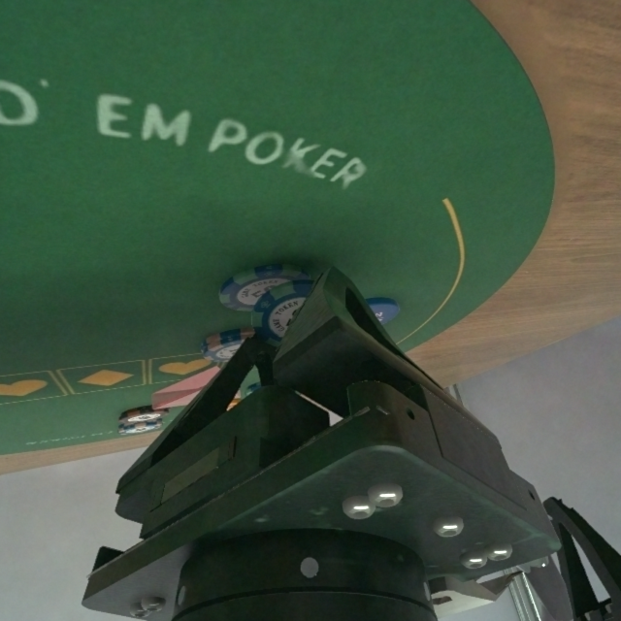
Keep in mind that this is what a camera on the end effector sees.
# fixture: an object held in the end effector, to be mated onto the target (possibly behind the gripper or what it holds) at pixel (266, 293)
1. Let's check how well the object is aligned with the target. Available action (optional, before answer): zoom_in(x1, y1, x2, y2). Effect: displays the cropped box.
zoom_in(150, 190, 410, 450)
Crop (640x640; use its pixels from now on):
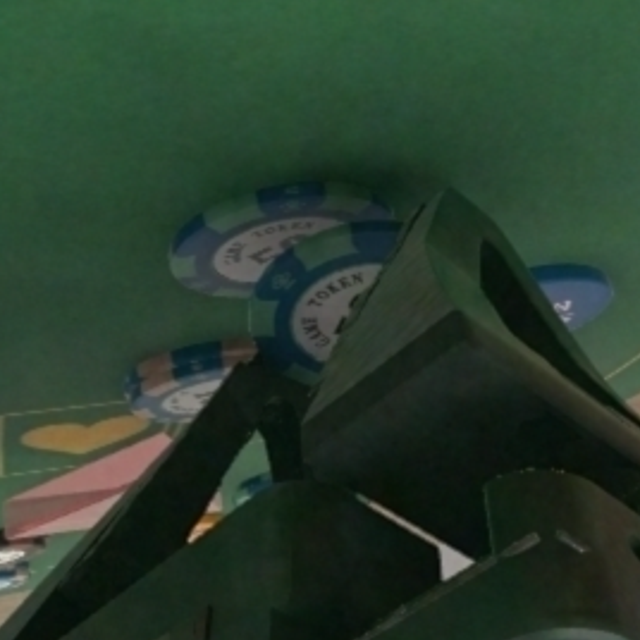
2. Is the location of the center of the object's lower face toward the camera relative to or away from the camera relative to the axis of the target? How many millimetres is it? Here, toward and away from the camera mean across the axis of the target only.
1 mm toward
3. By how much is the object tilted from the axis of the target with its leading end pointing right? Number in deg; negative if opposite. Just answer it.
+3
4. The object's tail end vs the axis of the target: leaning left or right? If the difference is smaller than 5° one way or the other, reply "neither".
neither
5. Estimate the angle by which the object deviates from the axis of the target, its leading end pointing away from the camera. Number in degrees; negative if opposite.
+22
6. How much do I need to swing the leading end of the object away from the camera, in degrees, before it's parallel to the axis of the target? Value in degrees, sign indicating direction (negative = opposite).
-22
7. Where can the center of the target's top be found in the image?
(286, 253)
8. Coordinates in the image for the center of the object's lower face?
(365, 304)
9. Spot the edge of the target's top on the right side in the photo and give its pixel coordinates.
(397, 229)
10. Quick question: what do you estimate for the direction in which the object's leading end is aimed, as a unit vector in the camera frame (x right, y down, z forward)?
[-0.15, -0.72, 0.68]
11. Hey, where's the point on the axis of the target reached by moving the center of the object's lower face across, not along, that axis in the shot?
(300, 320)
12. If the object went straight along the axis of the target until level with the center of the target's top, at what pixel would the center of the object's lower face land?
(350, 237)
